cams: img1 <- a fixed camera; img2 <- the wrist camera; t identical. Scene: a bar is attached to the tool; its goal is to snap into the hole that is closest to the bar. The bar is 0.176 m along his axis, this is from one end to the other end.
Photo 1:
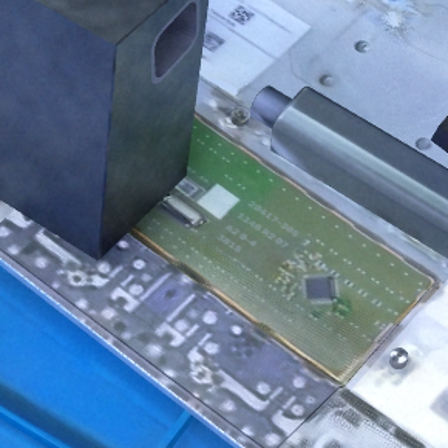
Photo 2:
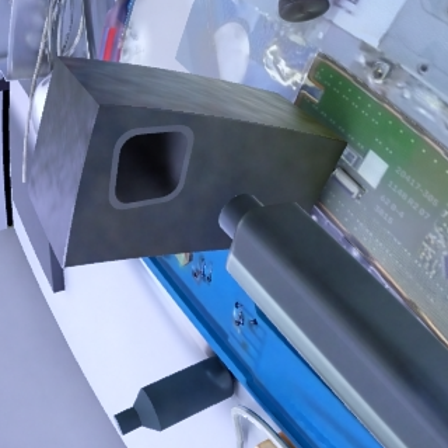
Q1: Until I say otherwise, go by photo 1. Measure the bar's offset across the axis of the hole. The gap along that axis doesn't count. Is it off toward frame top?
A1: No
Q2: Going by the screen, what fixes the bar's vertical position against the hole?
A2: Bring it higher
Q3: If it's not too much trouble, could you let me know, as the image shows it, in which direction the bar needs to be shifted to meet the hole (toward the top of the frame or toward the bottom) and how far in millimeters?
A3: Toward the top of the frame, 3.2 mm
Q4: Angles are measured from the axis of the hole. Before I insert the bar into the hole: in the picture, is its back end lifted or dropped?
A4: Dropped
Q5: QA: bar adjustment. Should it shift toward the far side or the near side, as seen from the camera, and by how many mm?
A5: Near side, 8.4 mm
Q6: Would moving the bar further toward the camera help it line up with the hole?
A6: Yes
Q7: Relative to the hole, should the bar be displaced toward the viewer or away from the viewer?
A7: Toward the viewer
